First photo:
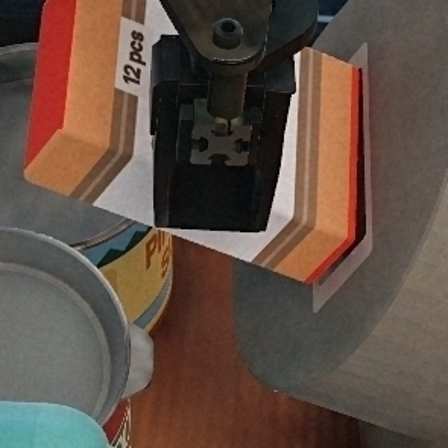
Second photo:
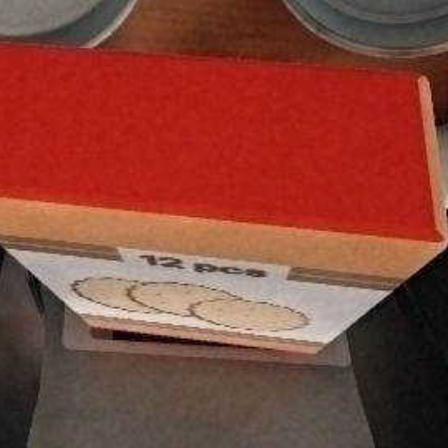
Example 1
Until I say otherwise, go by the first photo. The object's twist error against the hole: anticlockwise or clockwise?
The twist error is clockwise.

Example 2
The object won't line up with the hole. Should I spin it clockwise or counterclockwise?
Spin it 4° counterclockwise.

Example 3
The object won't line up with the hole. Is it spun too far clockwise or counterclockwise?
It's spun 4° too far clockwise.

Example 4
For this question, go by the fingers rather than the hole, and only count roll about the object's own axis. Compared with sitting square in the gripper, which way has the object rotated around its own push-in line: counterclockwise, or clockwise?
It has rotated clockwise, by 9 degrees.

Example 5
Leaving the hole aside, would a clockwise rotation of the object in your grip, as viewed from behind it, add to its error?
Yes

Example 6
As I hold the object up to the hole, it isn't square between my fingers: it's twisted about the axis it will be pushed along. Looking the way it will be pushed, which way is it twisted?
Clockwise
